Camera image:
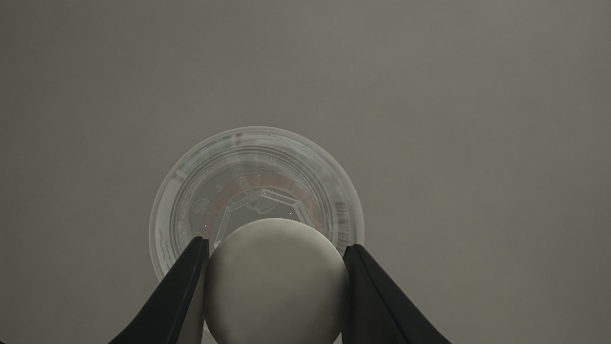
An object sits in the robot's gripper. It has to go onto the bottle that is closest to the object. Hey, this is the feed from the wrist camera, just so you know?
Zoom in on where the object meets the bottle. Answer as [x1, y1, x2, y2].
[160, 104, 400, 344]
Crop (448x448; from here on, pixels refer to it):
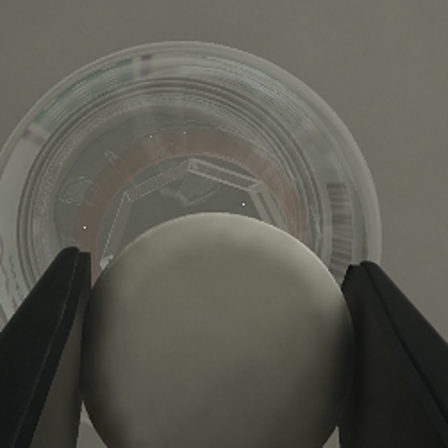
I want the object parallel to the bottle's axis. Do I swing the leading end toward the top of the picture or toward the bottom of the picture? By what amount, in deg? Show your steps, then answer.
Leading end at x=212, y=346
10 mm back along its center line: x=218, y=355
If it were straight, that would be at x=219, y=359
The difference has a component of 4.5 px toward the top of the picture
At about 10.21 px/mm, that's 4.5 / 10.21 = 0.4 mm
Its back end leans asin(0.4 / 10) = 2° that way, so its leading end points toward the bottom of the picture
So: Up, 2 deg
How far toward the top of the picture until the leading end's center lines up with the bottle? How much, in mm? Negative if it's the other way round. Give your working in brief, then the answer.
Leading end at x=212, y=346, bottle at x=200, y=256
Gap along the axis ≈ 11.7 mm
Pushed straight on, it lands at x=205, y=332
Its miss has a component of 75.8 px toward the bottom of the picture
Scale that way ≈ 8.51 px/mm
Offset = 75.8 / 8.51 = 8.9 mm
So: 8.9
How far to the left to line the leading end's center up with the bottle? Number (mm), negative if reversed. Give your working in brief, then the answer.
Leading end at x=212, y=346, bottle at x=200, y=256
Gap along the axis ≈ 11.7 mm
Pushed straight on, it lands at x=205, y=332
Its miss has a component of 6.1 px to the right
Scale that way ≈ 8.45 px/mm
Offset = 6.1 / 8.45 = 0.7 mm
So: 0.7
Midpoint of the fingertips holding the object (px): x=207, y=275
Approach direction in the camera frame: [-0.12, 0.06, 0.99]
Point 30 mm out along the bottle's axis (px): x=218, y=275
